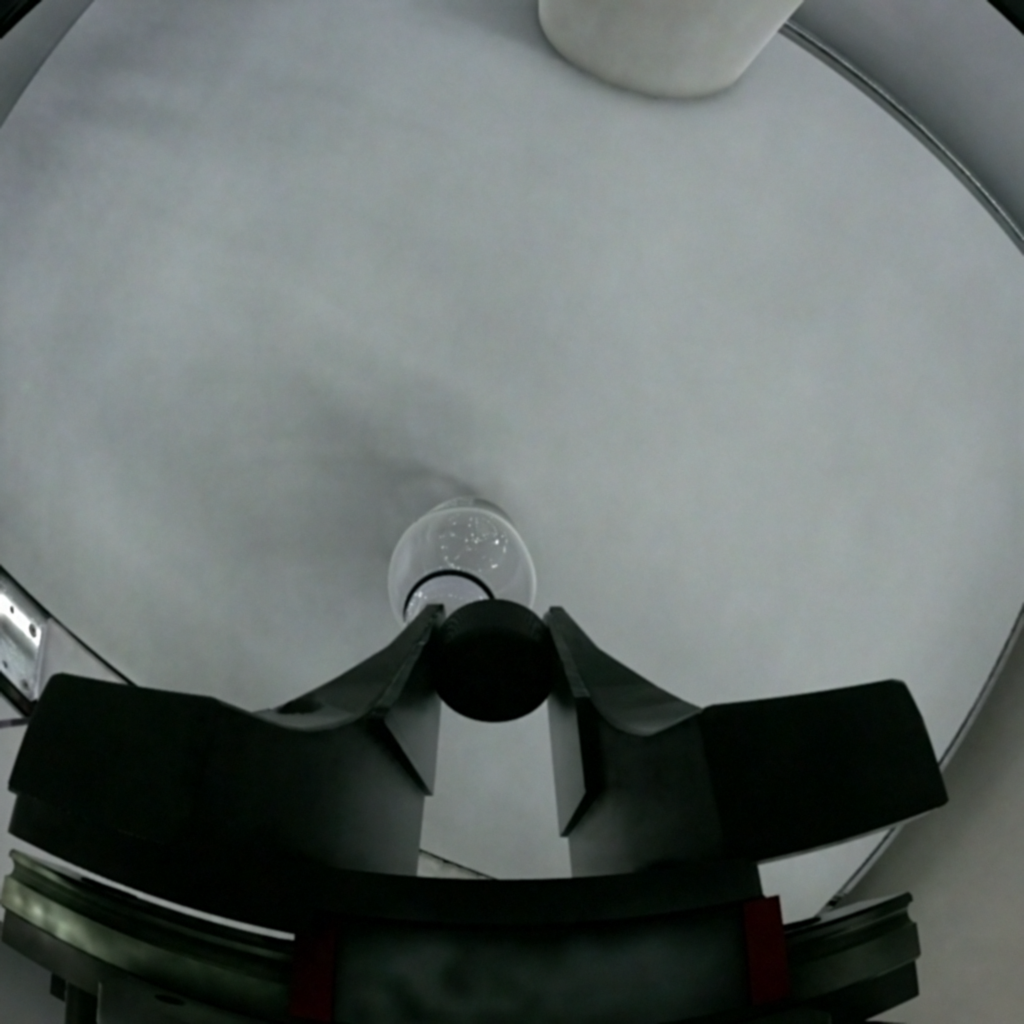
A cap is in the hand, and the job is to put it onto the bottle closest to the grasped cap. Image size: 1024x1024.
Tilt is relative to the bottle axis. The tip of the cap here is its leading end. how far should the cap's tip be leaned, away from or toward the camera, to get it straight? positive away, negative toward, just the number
+14°

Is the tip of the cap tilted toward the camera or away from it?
toward

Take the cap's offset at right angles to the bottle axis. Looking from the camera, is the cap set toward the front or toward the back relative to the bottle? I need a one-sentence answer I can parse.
It is set toward the front.

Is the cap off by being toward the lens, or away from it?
Toward the lens, 4 mm.

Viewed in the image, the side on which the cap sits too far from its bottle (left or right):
Right

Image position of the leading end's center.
(493, 647)

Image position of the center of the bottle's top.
(447, 632)

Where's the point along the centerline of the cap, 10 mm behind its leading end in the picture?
(493, 670)

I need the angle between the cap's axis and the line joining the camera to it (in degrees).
35 deg

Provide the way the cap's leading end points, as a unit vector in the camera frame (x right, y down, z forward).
[-0.01, -0.36, 0.93]

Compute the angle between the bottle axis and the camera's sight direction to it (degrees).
20 deg

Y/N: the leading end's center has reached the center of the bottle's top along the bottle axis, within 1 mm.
No

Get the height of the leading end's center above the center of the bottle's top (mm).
17 mm

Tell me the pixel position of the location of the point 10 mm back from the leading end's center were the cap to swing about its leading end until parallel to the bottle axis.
(493, 662)

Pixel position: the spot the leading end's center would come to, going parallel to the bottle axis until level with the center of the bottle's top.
(494, 626)

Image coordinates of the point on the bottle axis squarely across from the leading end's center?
(441, 653)
